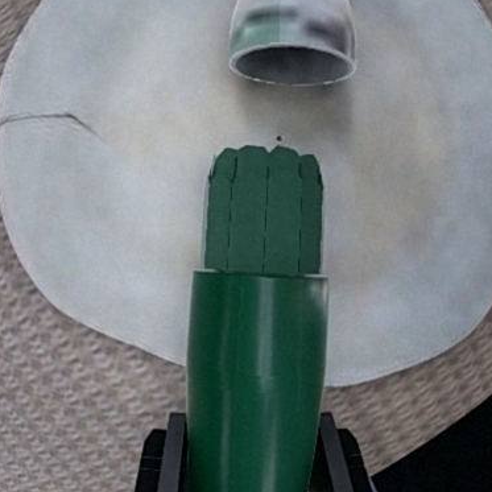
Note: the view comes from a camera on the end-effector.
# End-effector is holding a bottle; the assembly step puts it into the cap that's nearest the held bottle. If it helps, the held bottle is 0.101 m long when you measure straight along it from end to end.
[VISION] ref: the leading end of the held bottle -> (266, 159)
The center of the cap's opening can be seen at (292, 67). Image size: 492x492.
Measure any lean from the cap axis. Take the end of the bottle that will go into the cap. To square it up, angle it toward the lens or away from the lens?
Toward the lens

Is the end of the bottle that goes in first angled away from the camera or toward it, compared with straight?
away

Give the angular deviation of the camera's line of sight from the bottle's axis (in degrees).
75°

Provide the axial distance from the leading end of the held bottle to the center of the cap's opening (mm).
30 mm

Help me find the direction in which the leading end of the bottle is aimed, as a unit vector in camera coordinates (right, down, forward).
[0.05, -1.00, 0.00]

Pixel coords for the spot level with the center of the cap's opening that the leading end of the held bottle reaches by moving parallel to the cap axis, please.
(270, 59)

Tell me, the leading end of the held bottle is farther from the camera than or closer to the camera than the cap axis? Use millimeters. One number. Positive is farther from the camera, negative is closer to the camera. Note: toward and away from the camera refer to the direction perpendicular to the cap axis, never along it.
-7

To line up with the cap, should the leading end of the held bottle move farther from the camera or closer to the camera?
farther

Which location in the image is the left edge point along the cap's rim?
(235, 66)

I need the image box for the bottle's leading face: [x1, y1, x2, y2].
[212, 143, 320, 172]

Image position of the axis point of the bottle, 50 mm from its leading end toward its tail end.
(257, 341)

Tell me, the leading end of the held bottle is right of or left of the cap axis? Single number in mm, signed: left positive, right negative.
6

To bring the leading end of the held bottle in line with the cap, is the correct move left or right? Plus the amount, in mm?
right, 6 mm

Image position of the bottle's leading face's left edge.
(213, 158)

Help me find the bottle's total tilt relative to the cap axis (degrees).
10°
